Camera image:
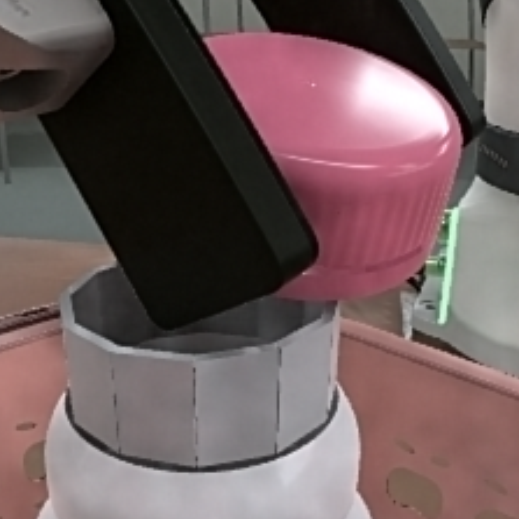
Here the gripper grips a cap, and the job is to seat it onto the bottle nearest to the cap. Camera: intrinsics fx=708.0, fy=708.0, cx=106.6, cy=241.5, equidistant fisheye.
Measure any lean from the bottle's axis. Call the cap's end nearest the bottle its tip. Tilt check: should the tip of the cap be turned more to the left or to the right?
right
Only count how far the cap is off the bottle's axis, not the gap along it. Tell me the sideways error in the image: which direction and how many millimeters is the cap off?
Right, 11 mm
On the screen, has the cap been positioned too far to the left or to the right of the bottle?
It has been positioned too far to the right.
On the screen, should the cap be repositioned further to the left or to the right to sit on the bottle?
It should be repositioned further to the left.
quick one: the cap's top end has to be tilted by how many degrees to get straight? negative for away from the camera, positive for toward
-17°
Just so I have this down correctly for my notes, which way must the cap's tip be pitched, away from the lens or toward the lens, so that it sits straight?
Toward
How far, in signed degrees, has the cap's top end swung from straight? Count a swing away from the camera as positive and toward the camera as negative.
-17°
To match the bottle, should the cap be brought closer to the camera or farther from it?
Closer
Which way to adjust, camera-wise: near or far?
Near.
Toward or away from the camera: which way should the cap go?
Toward the camera
